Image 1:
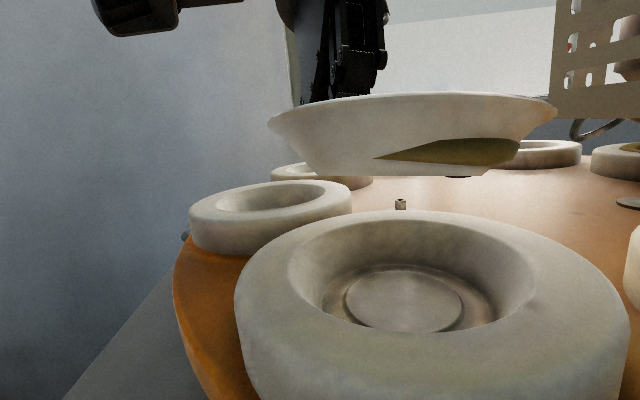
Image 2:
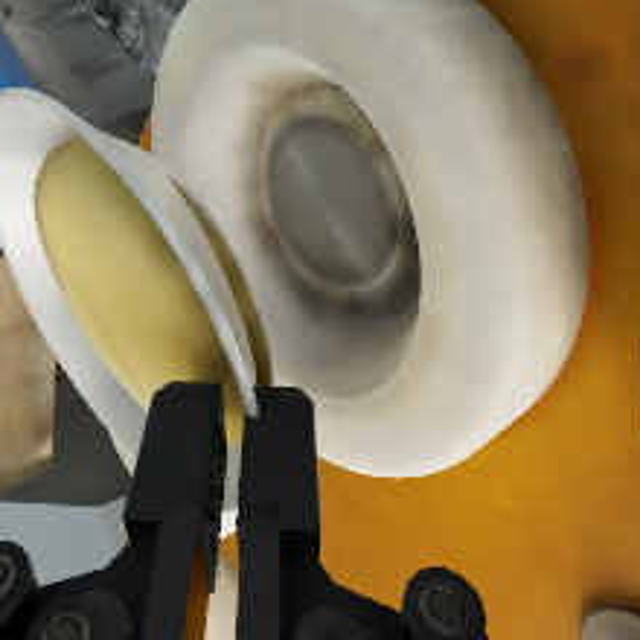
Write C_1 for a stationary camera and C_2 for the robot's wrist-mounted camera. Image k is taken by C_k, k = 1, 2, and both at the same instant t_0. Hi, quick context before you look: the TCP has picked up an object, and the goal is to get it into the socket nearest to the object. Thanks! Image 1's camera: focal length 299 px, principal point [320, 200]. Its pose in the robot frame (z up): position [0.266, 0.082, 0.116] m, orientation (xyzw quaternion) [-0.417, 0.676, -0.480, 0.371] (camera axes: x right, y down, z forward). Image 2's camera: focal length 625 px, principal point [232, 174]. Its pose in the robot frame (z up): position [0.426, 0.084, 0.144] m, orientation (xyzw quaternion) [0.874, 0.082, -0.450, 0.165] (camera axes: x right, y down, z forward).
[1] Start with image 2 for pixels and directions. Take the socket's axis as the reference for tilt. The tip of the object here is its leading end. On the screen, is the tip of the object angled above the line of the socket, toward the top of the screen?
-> Yes
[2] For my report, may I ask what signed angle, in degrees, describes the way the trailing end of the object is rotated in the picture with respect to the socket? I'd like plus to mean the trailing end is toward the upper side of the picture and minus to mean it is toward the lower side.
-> -12°
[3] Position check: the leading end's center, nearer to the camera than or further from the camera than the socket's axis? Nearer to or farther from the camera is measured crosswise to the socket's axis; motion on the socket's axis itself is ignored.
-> Nearer
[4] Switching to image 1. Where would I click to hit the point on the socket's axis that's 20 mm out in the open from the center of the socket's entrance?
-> [397, 196]
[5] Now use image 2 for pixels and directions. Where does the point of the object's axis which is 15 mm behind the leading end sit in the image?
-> [92, 310]
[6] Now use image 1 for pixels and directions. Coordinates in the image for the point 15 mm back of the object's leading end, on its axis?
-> [395, 124]
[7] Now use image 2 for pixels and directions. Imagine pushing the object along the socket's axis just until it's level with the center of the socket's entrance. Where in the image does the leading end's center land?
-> [280, 227]
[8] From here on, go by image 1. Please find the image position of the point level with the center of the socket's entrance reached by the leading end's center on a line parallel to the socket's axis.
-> [397, 255]
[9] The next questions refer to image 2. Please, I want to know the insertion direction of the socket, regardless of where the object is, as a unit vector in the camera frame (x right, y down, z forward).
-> [0.81, -0.21, 0.54]
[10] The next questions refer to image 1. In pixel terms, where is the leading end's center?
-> [394, 175]
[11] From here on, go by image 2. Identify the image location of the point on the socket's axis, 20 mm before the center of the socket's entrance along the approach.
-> [193, 255]
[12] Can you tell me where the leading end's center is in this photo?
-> [164, 266]
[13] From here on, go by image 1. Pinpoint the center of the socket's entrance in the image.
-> [399, 256]
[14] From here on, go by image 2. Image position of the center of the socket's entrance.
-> [277, 227]
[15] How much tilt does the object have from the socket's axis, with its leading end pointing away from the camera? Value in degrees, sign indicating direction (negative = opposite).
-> 1
